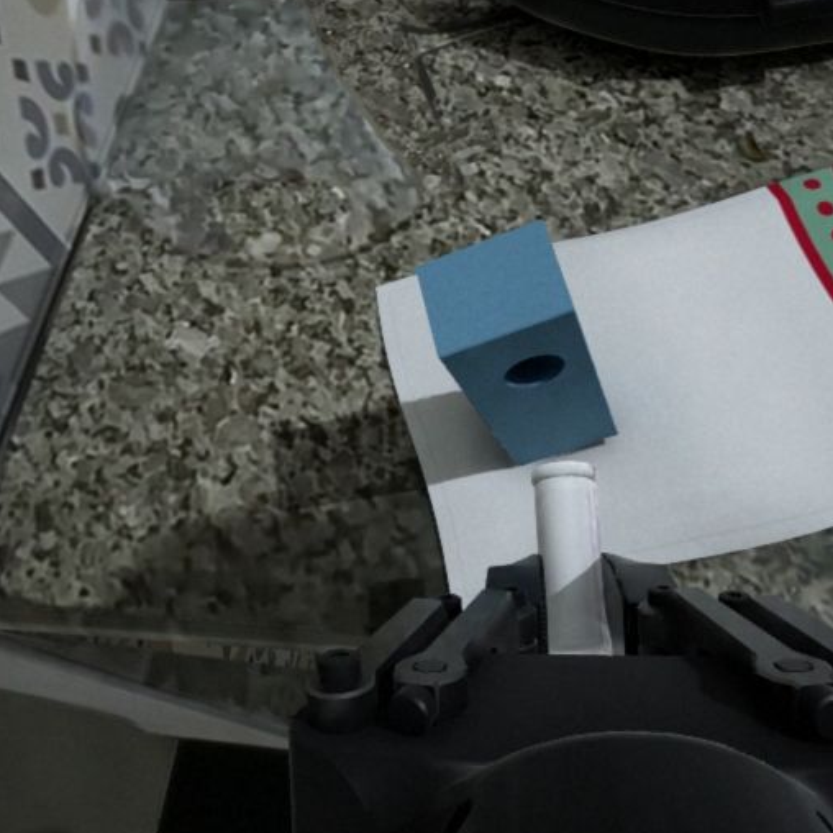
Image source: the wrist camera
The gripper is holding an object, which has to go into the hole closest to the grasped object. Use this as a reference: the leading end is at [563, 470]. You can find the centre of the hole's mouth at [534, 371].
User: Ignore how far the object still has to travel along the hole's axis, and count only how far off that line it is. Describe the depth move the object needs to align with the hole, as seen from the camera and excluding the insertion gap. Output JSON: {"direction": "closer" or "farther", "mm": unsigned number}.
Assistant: {"direction": "farther", "mm": 6}

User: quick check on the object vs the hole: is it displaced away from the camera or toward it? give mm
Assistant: toward the camera, 6 mm

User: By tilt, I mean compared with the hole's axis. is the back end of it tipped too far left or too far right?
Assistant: left

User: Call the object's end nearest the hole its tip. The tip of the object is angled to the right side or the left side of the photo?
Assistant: It is angled to the right side.

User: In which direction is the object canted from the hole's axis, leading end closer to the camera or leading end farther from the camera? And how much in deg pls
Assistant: Closer, 2.6 degrees

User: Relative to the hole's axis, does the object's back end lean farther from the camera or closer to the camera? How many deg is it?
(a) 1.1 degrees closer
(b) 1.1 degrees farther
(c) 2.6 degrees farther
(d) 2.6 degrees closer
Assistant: c

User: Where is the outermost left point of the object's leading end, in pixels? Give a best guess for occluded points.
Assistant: [531, 473]

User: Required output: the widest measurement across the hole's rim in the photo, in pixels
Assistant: 63 px

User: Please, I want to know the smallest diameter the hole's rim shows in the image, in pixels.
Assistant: 28 px

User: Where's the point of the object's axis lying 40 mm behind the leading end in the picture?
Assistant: [575, 618]

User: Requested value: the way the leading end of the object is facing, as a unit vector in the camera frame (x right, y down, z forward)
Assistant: [-0.01, -0.91, 0.42]

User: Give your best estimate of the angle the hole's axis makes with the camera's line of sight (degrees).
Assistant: 63.2 degrees

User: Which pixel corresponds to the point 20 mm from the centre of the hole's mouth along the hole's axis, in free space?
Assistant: [552, 429]

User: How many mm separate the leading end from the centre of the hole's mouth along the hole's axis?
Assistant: 36 mm

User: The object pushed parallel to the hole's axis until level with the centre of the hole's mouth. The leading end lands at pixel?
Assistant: [529, 363]

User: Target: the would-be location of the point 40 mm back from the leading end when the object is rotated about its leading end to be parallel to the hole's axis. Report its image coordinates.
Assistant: [608, 612]

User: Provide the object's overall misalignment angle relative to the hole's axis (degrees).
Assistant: 12.8 degrees
